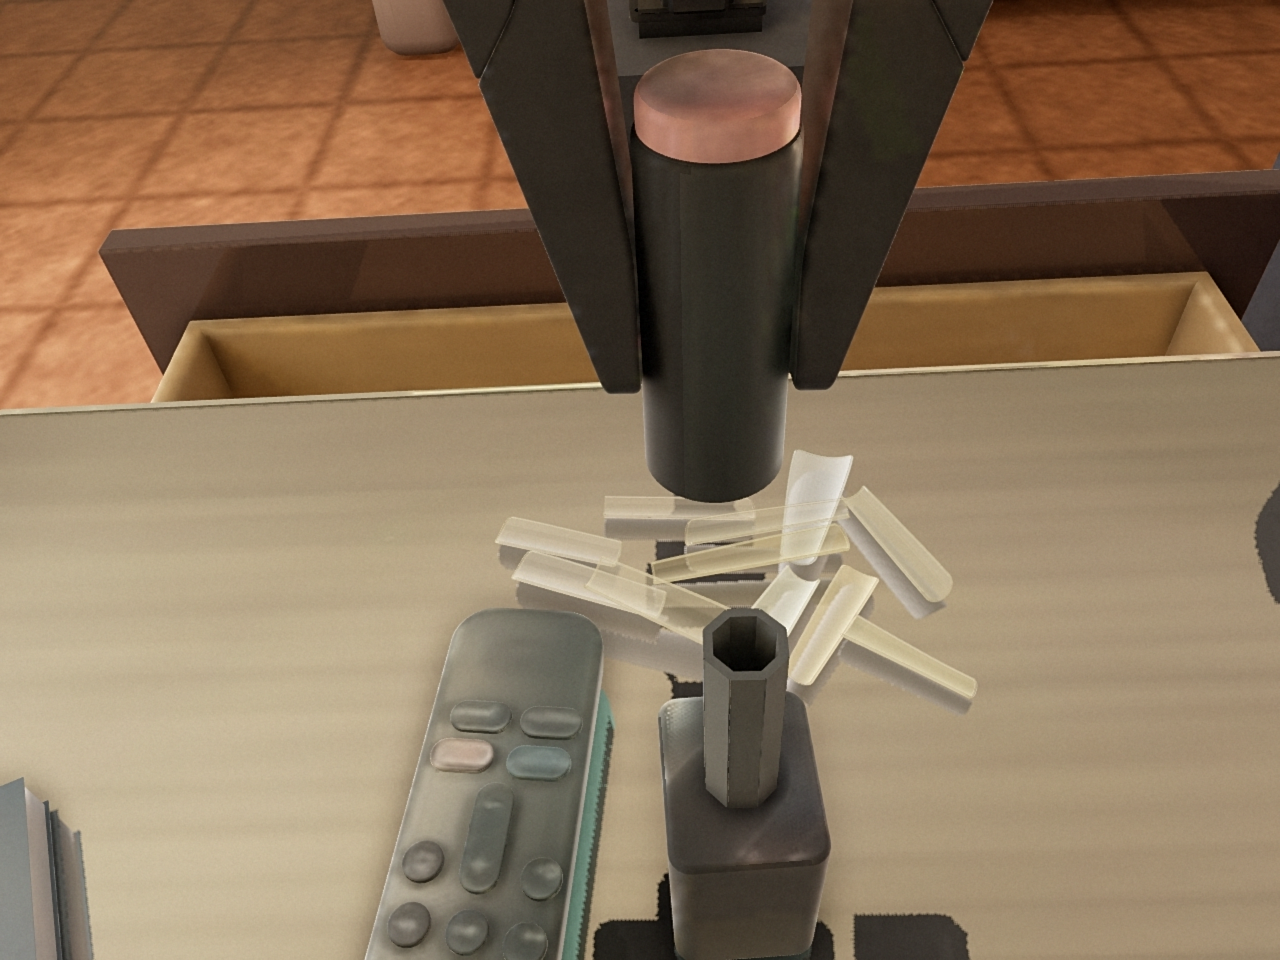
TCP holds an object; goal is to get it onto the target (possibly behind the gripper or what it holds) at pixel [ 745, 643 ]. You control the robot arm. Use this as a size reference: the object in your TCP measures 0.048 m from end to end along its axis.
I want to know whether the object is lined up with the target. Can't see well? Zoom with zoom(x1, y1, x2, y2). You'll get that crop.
zoom(270, 100, 1050, 880)
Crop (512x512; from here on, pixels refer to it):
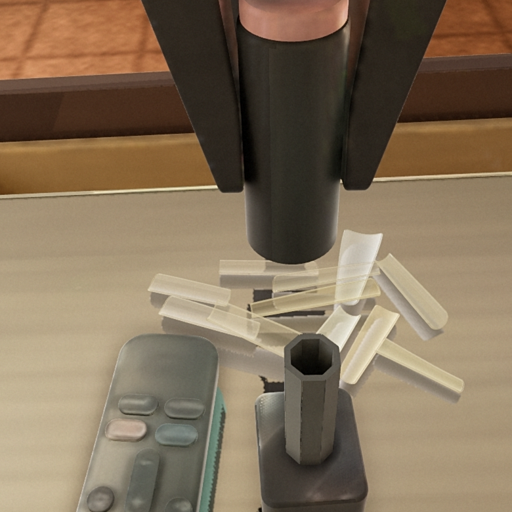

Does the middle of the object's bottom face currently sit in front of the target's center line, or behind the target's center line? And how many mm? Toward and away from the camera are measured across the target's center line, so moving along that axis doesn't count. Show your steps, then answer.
Bottom at (291, 231), target at (312, 356)
Gap along the axis ≈ 31.6 mm
Pushed straight on, it lands at (291, 330)
Its miss has a component of 25.4 px away from the viewer
Scale that way ≈ 3.75 px/mm
Offset = 25.4 / 3.75 = 6.8 mm
=> behind, 6.8 mm

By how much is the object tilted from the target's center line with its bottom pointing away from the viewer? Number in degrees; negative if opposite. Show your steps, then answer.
If it were straight, the object would be seen about 45° from end-on
It's seen about 46° from end-on
Its tail end leans 46 - 45 = 1° away from the viewer, so its bottom points toward the viewer
=> -1

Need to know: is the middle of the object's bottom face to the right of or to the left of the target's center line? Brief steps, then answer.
Bottom at (291, 231), target at (312, 356)
Gap along the axis ≈ 31.6 mm
Pushed straight on, it lands at (291, 330)
Its miss has a component of 21.1 px to the left
Scale that way ≈ 4.56 px/mm
Offset = 21.1 / 4.56 = 4.6 mm
=> left
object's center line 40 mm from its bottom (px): (293, 35)
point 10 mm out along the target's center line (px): (313, 329)
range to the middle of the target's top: 14.6 cm
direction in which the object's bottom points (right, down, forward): [0.05, 0.69, 0.72]
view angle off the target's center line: 34°
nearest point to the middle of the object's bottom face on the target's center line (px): (316, 258)
